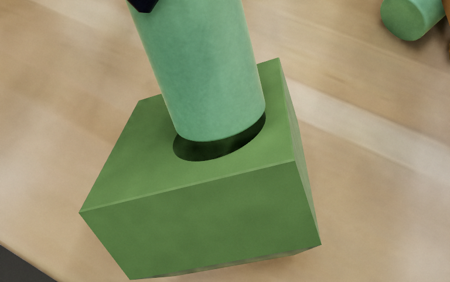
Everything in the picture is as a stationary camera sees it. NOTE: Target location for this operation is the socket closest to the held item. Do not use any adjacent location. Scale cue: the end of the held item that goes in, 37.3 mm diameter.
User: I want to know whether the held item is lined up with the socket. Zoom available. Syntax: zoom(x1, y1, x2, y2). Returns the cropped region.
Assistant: zoom(100, 0, 340, 240)
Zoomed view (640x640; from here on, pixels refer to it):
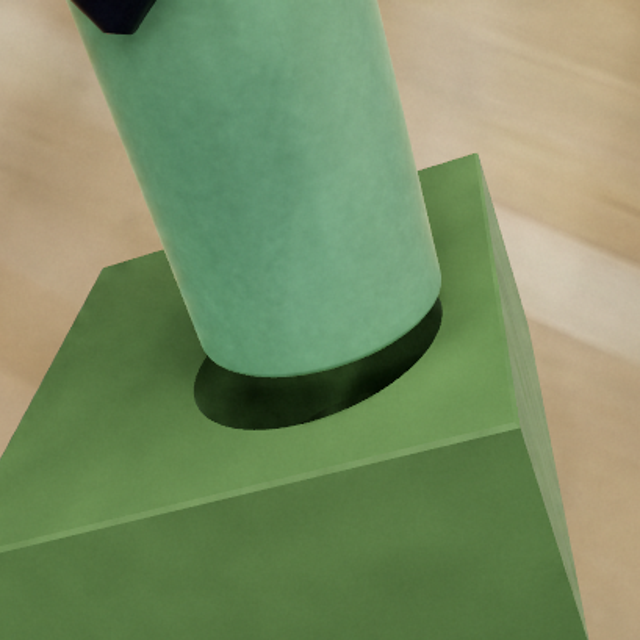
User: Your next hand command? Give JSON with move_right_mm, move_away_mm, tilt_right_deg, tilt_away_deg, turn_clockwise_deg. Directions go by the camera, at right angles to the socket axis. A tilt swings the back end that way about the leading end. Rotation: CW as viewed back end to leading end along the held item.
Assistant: {"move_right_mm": -3.0, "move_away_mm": -0.8, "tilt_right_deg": -4, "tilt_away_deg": 2, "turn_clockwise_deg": 0}
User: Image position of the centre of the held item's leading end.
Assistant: [320, 308]
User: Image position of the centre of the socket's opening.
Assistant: [315, 345]
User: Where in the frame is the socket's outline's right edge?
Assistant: [436, 294]
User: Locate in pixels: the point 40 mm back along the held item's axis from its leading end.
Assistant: [238, 47]
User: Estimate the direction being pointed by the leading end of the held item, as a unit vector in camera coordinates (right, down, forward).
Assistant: [0.26, 0.80, 0.53]
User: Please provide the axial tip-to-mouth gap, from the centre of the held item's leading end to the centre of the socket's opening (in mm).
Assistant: 5.0 mm
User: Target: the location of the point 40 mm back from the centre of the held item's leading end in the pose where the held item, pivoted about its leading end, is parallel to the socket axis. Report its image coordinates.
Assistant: [214, 53]
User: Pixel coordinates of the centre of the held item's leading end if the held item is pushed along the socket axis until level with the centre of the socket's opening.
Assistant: [332, 335]
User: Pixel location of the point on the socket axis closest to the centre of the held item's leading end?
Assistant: [303, 318]
